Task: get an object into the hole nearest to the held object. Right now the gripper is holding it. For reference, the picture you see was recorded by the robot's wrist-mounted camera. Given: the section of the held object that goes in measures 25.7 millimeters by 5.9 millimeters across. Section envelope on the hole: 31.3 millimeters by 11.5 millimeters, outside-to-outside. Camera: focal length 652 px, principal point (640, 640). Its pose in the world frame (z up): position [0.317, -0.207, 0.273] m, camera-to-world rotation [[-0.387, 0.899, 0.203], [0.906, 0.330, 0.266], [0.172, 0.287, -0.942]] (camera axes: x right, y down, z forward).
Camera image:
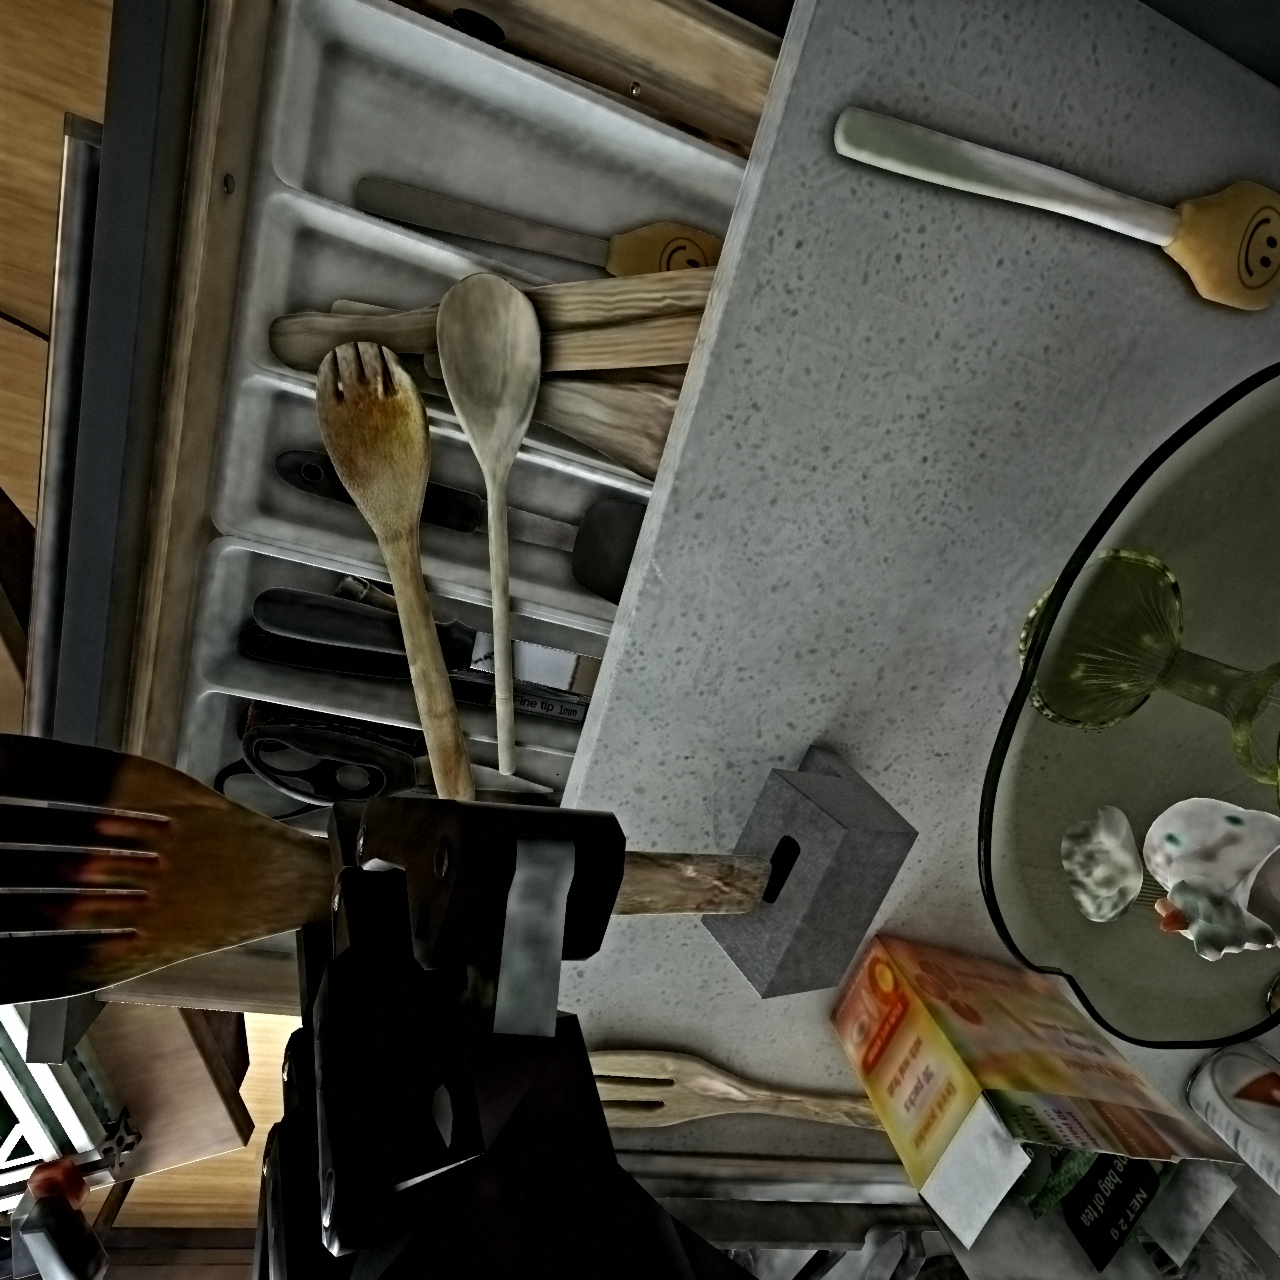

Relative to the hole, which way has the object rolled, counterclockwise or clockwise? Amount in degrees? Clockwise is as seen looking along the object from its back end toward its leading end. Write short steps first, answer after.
Across its leading end, its midline runs from (757, 904) to (772, 863)
Matched to the hole, that would run from (755, 902) to (774, 865)
So it's rolled about 7° counterclockwise
Answer: Counterclockwise, 7 degrees
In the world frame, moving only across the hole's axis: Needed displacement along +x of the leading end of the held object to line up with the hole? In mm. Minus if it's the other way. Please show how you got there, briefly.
Move down in the image ≈ -5.9 mm, along [0.77, 0.23, 0.59]
Move farther from the camera ≈ -6.4 mm, along [0.64, -0.27, -0.72]
x: -5.9 × 0.77 + -6.4 × 0.64 = -8.6 mm
Answer: -8.6
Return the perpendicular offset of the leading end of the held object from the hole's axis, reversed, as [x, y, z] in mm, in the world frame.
[-8.6, 0.4, 1.1]
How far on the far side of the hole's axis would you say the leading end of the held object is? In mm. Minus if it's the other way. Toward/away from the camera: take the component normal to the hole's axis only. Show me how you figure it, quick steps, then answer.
Leading end at (764, 884), hole at (778, 869)
Gap along the axis ≈ 2.2 mm
Pushed straight in, it lands at (768, 884)
Its miss has a component of 11.4 px farther from the camera
Scale that way ≈ 1.79 px/mm
Offset = 11.4 / 1.79 = 6.4 mm
Answer: +6.4
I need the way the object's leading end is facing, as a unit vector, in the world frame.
[0.01, 0.94, -0.35]
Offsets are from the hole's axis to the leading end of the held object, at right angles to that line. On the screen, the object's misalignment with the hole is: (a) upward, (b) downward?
(b) downward
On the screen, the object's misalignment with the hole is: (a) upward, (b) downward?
(b) downward
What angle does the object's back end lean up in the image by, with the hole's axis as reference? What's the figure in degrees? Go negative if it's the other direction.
+1
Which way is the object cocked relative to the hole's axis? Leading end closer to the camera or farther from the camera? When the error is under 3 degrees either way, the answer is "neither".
neither
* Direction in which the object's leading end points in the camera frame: [0.78, 0.22, 0.58]
